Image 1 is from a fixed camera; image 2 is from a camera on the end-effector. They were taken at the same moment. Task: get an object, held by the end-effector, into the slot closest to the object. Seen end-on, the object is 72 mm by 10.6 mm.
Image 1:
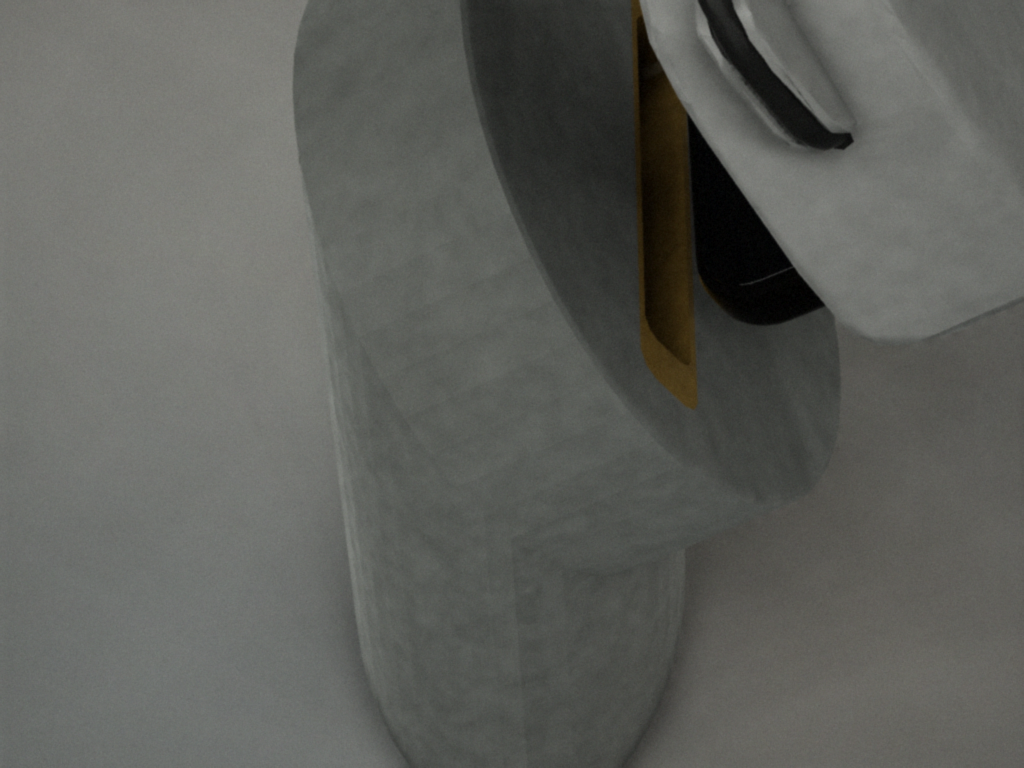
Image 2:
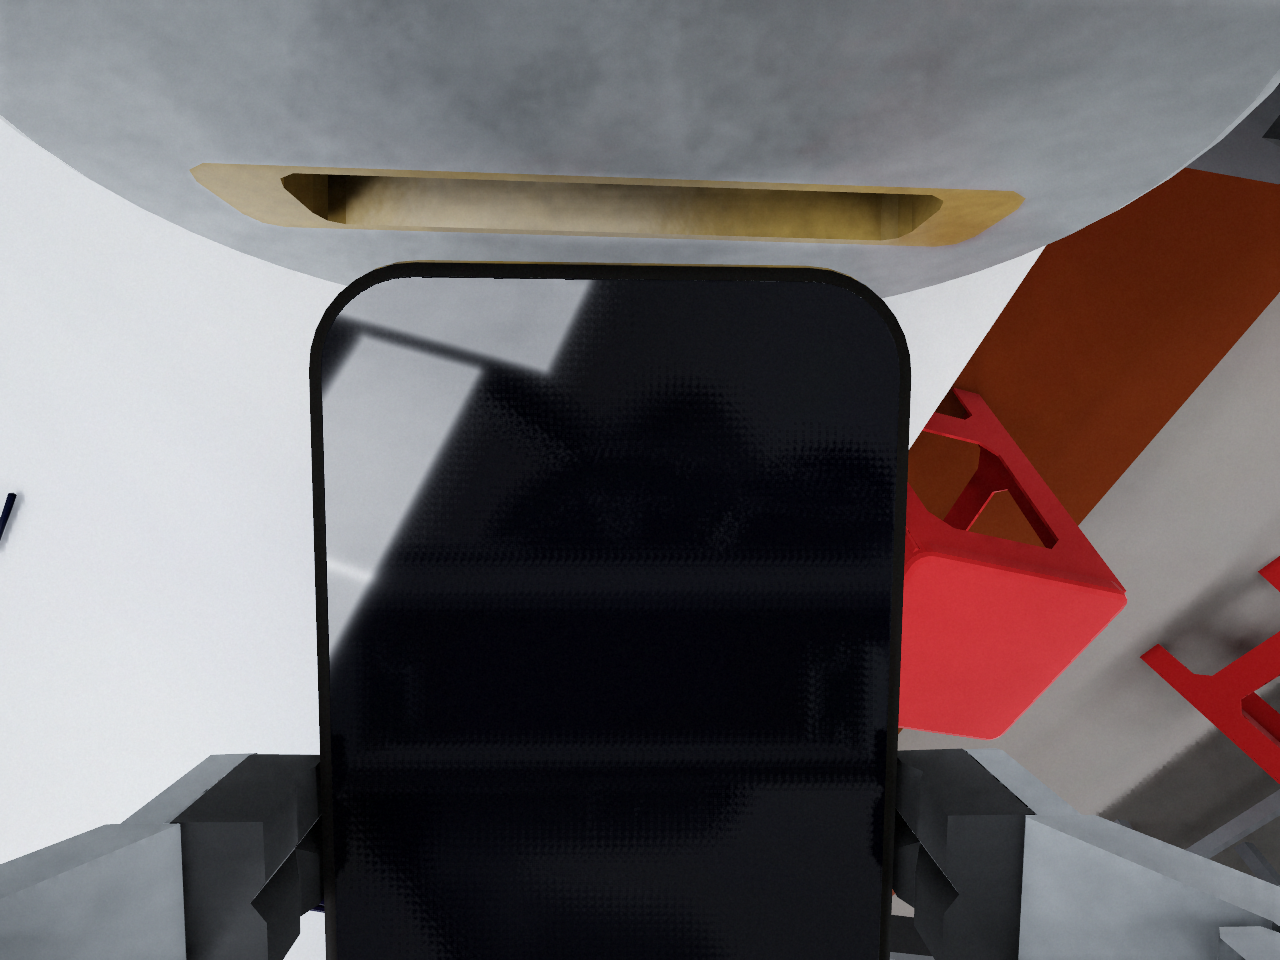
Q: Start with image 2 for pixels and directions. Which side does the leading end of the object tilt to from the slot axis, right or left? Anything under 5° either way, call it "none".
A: none
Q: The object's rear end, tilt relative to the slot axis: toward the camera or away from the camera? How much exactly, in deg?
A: away, 3°
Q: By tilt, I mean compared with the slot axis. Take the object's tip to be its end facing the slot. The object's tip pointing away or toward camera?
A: toward
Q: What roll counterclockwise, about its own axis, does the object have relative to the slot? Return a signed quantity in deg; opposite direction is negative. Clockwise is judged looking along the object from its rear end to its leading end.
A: +1
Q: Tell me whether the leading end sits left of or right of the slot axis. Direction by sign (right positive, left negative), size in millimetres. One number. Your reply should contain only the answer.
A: -0.5
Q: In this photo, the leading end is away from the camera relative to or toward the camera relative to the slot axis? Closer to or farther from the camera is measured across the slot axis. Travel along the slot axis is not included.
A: away
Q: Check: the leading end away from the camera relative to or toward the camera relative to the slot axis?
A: away
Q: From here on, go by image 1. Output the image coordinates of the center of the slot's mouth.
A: (663, 184)
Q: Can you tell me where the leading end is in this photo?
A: (699, 177)
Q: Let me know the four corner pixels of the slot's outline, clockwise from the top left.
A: (636, 7), (679, 52), (691, 372), (645, 328)
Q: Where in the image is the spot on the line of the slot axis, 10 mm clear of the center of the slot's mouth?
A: (711, 162)
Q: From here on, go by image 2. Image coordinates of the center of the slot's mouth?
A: (619, 210)
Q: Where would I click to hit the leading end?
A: (615, 268)
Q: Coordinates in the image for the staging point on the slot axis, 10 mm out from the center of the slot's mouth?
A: (618, 294)
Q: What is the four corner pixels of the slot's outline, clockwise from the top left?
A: (265, 172), (956, 195), (899, 241), (325, 223)
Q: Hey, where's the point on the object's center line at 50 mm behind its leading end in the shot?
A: (613, 667)
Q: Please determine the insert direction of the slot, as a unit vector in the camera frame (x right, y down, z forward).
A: [0.01, -1.00, -0.01]
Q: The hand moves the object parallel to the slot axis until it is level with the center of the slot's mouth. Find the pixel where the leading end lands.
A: (615, 215)
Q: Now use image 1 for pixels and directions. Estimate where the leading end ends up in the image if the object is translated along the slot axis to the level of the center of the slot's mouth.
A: (668, 191)
